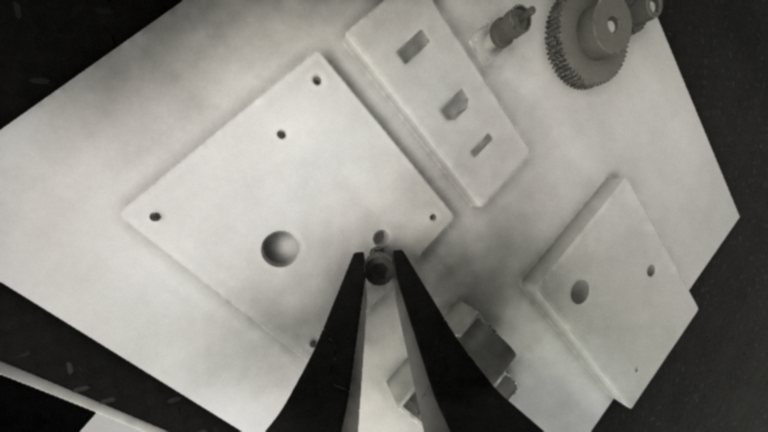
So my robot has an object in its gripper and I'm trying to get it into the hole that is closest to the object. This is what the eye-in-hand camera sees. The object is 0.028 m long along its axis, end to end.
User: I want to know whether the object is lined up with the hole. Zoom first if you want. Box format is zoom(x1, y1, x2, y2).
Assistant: zoom(330, 210, 430, 310)
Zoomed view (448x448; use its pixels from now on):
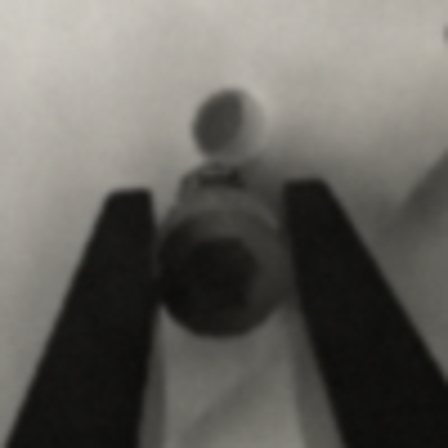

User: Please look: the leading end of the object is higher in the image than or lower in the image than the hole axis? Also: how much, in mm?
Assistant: lower, 7.4 mm

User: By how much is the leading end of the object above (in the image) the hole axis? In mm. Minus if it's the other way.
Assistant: -7.4

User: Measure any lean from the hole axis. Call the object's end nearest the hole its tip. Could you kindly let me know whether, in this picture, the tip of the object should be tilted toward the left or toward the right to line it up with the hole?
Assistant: The tip should be tilted toward the left.

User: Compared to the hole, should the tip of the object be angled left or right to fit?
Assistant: Left.

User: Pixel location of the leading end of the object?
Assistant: (212, 196)

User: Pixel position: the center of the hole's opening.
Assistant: (231, 127)

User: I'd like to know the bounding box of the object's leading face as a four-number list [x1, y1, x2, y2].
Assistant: [177, 161, 247, 230]

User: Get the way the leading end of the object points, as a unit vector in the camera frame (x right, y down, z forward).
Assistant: [-0.06, -0.12, 0.99]

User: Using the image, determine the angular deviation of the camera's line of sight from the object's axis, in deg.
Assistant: 15°

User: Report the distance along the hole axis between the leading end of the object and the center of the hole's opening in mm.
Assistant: 2.7 mm

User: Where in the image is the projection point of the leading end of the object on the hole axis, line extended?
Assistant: (238, 131)

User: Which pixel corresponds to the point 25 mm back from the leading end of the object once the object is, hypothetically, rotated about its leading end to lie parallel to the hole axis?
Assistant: (286, 252)

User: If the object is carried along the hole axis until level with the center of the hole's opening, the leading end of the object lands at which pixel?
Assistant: (205, 191)
